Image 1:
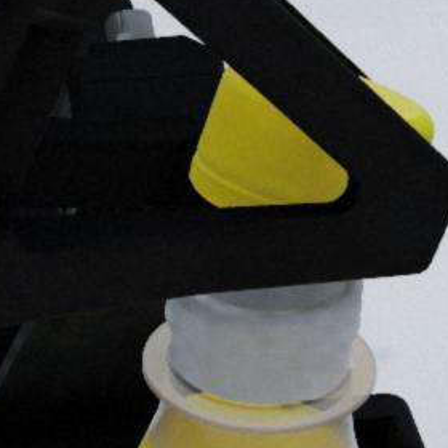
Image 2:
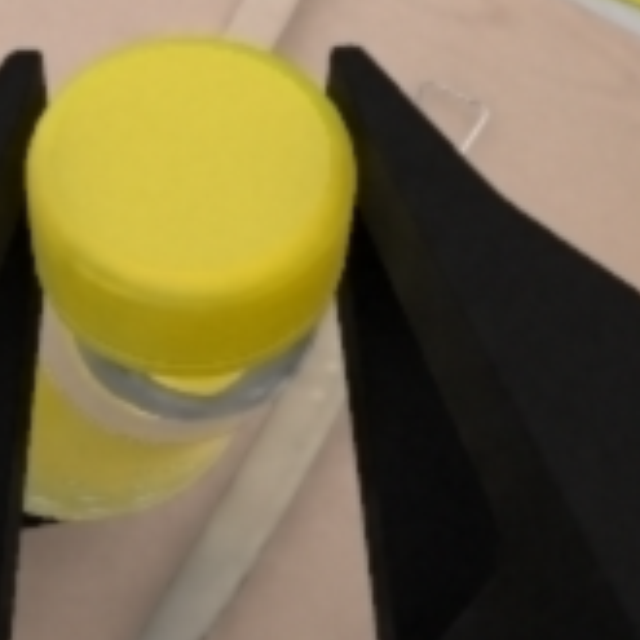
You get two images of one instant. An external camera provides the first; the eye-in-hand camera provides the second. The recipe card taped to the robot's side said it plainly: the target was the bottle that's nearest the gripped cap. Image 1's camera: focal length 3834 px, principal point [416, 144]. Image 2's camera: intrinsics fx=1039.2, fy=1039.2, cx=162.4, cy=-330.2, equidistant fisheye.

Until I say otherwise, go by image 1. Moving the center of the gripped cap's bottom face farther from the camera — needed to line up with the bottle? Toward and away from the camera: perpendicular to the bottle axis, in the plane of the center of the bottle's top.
No
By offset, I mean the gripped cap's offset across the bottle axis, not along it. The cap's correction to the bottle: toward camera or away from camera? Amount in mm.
Toward camera, 4.4 mm.
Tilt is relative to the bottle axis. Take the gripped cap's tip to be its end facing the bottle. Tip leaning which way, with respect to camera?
Toward the camera.
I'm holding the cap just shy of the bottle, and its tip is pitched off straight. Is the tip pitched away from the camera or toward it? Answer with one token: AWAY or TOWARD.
TOWARD
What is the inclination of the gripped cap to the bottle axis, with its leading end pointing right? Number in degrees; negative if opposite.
-12.4
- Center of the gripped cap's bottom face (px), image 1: [297, 210]
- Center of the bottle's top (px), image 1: [266, 266]
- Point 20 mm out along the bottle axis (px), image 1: [274, 138]
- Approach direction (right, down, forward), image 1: [-0.07, 0.87, 0.49]
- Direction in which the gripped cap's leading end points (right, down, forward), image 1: [-0.28, 0.93, 0.21]
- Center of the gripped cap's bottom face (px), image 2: [189, 244]
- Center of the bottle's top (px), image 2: [206, 297]
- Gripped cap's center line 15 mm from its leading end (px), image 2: [191, 169]
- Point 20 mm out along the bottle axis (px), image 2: [261, 264]
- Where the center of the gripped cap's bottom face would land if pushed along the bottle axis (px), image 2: [175, 255]
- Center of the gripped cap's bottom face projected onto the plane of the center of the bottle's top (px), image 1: [294, 251]
